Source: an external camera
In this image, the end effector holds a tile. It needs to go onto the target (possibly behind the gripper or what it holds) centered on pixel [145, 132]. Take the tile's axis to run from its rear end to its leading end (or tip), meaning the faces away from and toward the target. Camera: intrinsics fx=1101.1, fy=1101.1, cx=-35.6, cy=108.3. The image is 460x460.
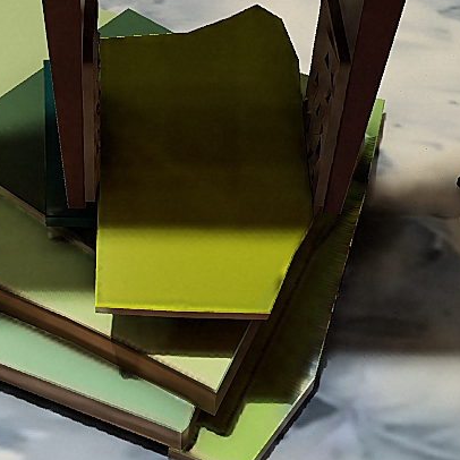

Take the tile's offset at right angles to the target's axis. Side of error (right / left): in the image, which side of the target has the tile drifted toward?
Right
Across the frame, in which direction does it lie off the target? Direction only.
right
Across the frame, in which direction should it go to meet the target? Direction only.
left
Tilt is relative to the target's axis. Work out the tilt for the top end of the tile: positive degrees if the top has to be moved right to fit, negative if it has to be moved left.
-2°
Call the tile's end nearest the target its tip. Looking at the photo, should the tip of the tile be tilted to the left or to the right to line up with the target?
To the right.
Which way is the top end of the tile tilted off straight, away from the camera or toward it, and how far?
Toward the camera, 21 degrees
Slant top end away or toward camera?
away
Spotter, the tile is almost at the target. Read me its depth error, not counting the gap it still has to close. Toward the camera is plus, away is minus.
+22.8 mm
